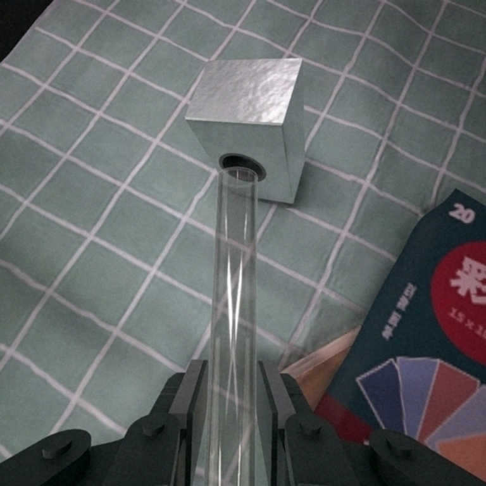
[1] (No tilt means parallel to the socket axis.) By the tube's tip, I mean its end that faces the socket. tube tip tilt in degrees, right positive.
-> -16
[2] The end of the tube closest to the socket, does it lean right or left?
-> It leans left.
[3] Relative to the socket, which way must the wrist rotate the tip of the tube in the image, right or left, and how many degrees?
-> Right, 16 degrees
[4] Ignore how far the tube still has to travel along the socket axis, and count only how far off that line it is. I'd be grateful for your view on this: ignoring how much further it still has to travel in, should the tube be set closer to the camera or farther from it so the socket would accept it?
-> farther
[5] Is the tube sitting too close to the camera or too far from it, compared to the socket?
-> Too close
